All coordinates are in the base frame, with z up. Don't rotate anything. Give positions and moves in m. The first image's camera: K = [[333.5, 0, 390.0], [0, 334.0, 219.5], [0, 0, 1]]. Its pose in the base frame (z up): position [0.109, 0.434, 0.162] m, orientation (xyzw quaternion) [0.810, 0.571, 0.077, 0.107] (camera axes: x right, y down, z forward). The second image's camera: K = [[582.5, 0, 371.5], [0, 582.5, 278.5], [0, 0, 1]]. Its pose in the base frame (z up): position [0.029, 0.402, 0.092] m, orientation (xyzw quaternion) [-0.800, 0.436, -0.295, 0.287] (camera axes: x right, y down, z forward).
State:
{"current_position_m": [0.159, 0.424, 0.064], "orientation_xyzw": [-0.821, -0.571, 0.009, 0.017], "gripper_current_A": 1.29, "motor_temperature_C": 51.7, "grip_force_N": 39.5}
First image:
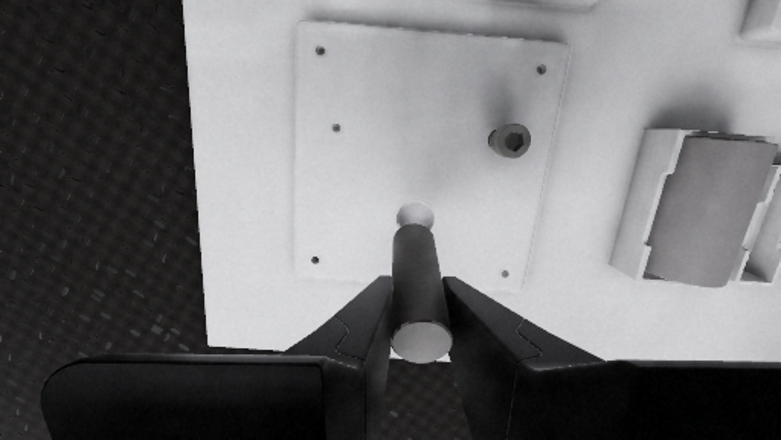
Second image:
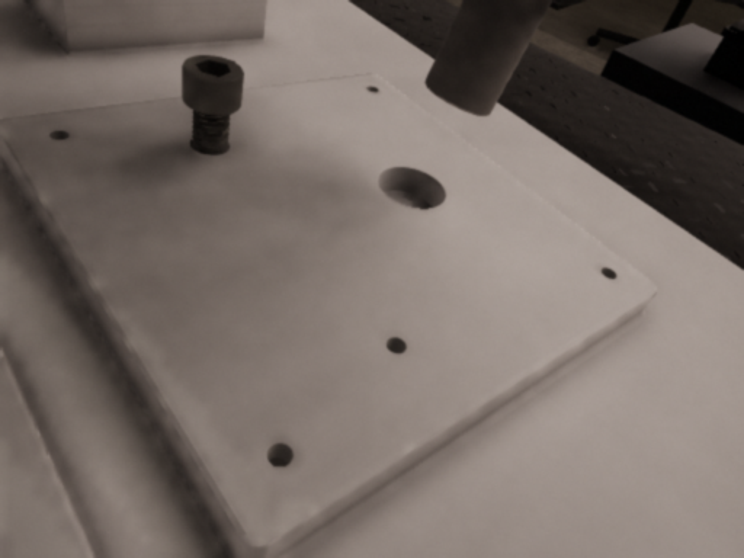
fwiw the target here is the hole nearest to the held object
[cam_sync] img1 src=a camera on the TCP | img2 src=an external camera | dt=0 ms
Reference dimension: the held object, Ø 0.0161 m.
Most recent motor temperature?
51.7 C

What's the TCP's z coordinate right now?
0.064 m

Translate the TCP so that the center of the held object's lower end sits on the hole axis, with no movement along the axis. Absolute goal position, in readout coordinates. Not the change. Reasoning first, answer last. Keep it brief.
Now at [0.159, 0.424, 0.064]
Move by [-0.001, 0.003, 0.000]
x: 0.159 - 0.001 = 0.158
y: 0.424 + 0.003 = 0.427
z: 0.064 + 0.000 = 0.064
=> [0.158, 0.427, 0.064]
